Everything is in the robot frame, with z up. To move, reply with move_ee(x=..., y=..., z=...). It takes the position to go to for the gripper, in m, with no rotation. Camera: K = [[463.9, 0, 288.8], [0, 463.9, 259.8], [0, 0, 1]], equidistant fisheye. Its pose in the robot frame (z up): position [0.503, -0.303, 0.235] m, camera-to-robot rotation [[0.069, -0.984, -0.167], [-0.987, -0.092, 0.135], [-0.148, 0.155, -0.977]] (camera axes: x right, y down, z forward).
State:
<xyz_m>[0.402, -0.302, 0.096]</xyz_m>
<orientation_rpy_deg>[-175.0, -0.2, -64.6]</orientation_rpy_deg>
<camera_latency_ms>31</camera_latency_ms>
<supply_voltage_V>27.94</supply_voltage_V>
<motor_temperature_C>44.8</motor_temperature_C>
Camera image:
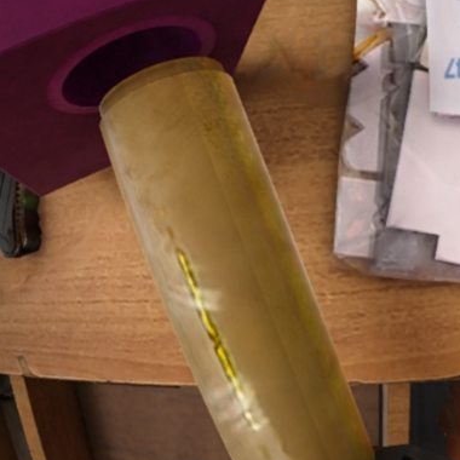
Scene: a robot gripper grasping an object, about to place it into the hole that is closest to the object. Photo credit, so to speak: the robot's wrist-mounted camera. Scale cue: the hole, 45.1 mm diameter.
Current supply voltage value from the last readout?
27.94 V

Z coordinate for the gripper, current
0.096

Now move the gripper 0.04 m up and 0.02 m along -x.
move_ee(x=0.382, y=-0.302, z=0.136)
